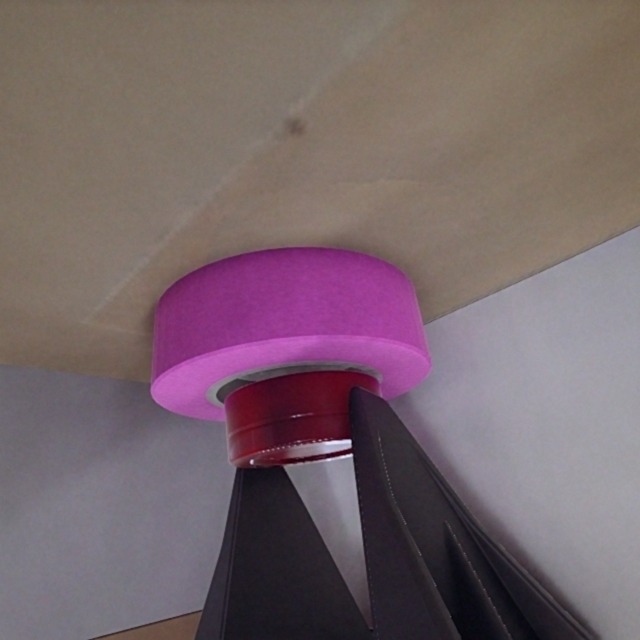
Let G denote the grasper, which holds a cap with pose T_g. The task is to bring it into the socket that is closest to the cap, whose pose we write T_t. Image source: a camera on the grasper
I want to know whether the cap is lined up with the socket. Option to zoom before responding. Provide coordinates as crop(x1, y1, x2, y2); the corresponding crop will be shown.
crop(150, 270, 450, 570)
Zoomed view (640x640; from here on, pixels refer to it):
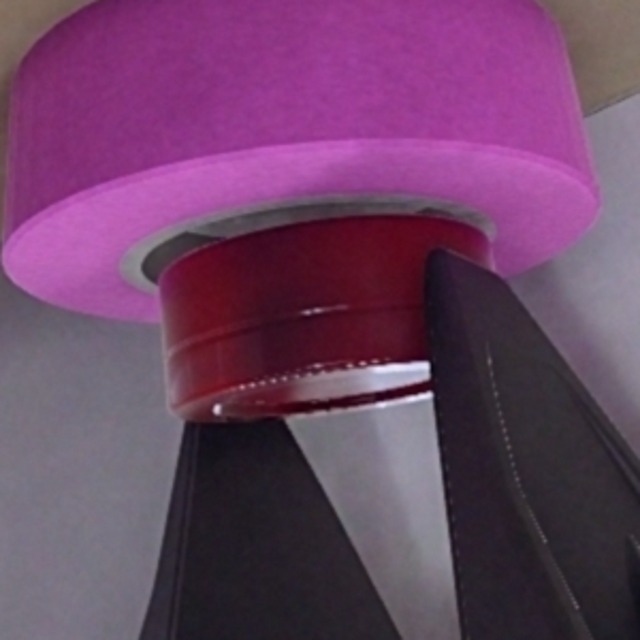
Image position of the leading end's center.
x=326, y=266
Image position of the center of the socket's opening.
x=311, y=258
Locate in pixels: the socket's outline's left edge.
x=144, y=276
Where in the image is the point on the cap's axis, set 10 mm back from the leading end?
x=335, y=341
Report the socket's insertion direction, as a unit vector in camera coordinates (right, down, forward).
[-0.11, -0.90, 0.42]
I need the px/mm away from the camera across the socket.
2.0
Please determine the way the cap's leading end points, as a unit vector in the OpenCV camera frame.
[-0.13, -0.90, 0.41]
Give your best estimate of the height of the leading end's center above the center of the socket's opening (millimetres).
2.0
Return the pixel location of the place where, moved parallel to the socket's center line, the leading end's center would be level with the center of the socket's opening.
x=325, y=252
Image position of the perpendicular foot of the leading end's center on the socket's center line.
x=312, y=272
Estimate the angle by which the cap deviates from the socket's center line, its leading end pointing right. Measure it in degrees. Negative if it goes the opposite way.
-1
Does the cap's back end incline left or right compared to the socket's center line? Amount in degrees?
1 degree right
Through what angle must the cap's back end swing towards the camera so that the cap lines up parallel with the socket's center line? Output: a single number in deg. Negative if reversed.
1
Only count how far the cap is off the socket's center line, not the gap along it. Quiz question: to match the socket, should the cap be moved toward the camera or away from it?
Away from it
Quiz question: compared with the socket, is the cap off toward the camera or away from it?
Toward it
